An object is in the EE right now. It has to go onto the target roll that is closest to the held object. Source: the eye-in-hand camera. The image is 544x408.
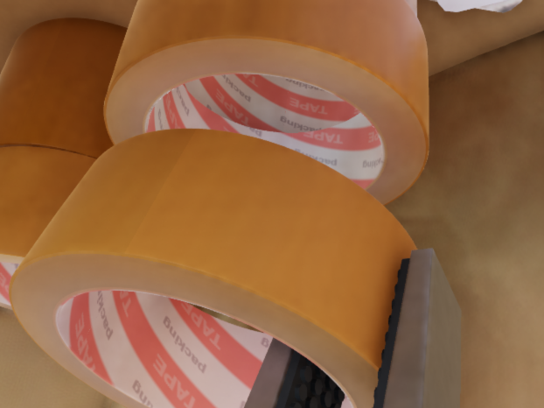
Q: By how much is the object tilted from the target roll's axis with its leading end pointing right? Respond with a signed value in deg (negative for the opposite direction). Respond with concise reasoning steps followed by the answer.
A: Leading end at [246, 265]
30 mm back along its center line: [208, 360]
If it were straight, that would be at [229, 373]
The difference has a component of 22.0 px left
At about 3.92 px/mm, that's 22.0 / 3.92 = 5.6 mm
Its back end leans asin(5.6 / 30) = 11° that way, so its leading end points right
Final answer: +11
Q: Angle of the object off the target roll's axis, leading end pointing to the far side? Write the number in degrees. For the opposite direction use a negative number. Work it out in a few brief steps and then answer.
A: If it were straight, the object would be seen about 70° from end-on
It's seen about 58° from end-on
Its back end leans 70 - 58 = 12° to the near side, so its leading end points to the far side
Final answer: +12
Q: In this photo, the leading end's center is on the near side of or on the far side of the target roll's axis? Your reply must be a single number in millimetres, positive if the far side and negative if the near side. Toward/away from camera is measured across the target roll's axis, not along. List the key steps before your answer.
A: Leading end at [246, 265], target roll at [263, 154]
Gap along the axis ≈ 38.8 mm
Pushed straight on, it lands at [263, 151]
Its miss has a component of 2.5 px to the near side
Scale that way ≈ 1.69 px/mm
Offset = 2.5 / 1.69 = 1.5 mm
Final answer: -1.5
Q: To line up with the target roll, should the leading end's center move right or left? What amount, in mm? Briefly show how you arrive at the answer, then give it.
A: Leading end at [246, 265], target roll at [263, 154]
Gap along the axis ≈ 38.8 mm
Pushed straight on, it lands at [263, 151]
Its miss has a component of 0.4 px left
Scale that way ≈ 3.13 px/mm
Offset = 0.4 / 3.13 = 0.1 mm
Final answer: 0.1 mm right
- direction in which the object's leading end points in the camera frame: [0.29, -0.73, 0.62]
